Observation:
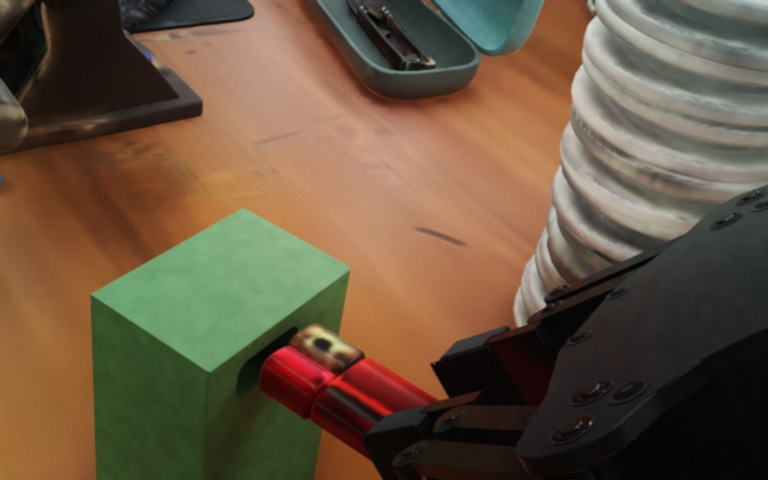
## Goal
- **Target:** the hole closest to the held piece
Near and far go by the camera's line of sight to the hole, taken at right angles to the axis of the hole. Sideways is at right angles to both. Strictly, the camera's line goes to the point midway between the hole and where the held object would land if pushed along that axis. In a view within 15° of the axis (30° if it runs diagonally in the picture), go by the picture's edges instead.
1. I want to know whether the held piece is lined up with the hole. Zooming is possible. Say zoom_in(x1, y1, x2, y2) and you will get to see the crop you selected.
zoom_in(160, 230, 410, 480)
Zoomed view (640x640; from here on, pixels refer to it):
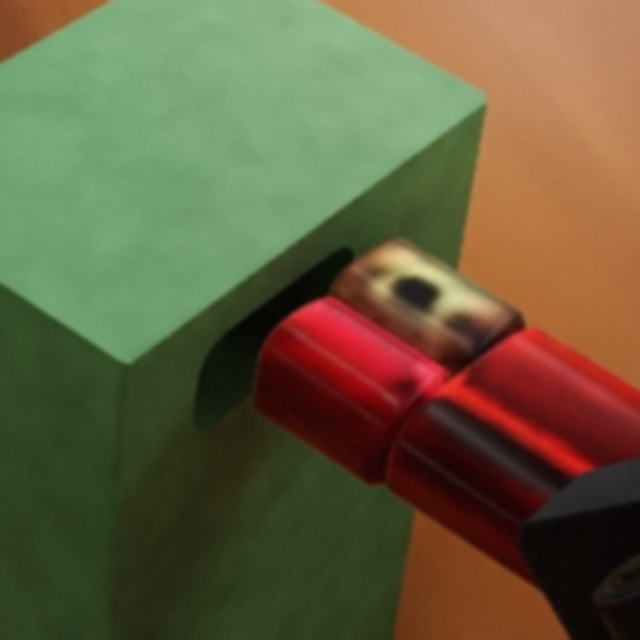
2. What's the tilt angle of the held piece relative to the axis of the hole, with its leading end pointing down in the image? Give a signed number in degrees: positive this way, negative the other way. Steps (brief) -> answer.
Leading end at (320, 313)
20 mm back along its center line: (494, 423)
If it were straight, that would be at (496, 422)
The difference has a component of 1.4 px down in the image
At about 11.55 px/mm, that's 1.4 / 11.55 = 0.1 mm
Its back end leans asin(0.1 / 20) = 0° that way
=> 0
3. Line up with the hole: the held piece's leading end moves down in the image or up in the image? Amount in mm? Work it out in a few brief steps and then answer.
Leading end at (320, 313), hole at (276, 335)
Gap along the axis ≈ 2.2 mm
Pushed straight in, it lands at (301, 301)
Its miss has a component of 42.0 px up in the image
Scale that way ≈ 11.13 px/mm
Offset = 42.0 / 11.13 = 3.8 mm
=> 3.8 mm down
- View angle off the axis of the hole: 65 degrees
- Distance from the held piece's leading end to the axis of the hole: 3.8 mm
